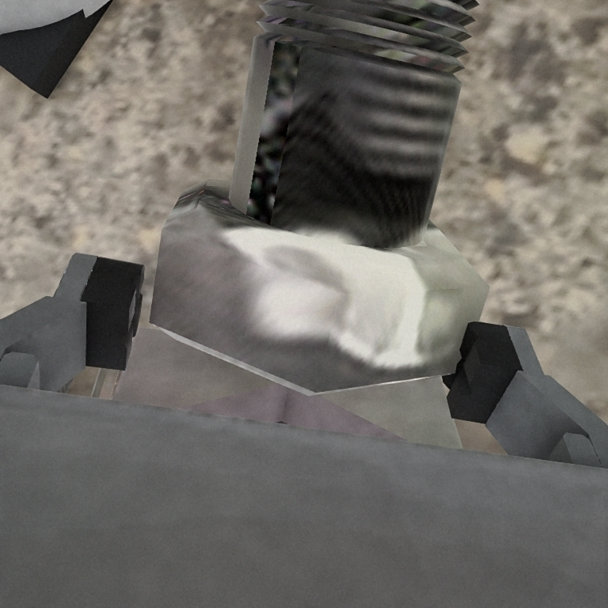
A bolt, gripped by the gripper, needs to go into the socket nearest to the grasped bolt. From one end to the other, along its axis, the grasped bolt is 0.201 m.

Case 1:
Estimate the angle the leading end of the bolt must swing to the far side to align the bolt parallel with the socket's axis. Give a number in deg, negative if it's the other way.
11
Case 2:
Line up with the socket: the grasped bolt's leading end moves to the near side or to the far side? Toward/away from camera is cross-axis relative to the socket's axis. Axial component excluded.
Near side
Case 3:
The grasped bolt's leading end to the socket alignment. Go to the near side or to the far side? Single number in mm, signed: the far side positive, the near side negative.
-15.7
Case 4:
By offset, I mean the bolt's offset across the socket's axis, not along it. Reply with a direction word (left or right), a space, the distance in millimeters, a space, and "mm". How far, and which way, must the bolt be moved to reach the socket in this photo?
right 5.5 mm
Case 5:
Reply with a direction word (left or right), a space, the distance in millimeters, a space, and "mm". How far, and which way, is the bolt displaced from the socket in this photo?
left 5.5 mm
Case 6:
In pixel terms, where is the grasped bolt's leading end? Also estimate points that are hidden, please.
[301, 330]
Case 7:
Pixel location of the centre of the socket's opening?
[289, 480]
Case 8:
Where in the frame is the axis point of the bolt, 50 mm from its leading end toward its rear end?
[342, 137]
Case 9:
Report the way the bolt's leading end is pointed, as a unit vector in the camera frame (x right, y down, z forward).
[-0.19, 0.91, 0.36]
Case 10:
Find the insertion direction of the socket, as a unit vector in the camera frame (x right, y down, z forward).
[-0.17, 0.84, 0.52]
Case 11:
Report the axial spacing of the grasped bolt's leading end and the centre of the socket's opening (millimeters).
37.6 mm
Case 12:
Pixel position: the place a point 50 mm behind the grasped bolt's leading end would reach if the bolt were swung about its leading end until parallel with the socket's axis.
[340, 146]
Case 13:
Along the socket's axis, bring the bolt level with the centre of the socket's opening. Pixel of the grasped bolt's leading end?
[279, 436]
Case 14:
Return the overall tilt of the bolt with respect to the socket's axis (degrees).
11 degrees
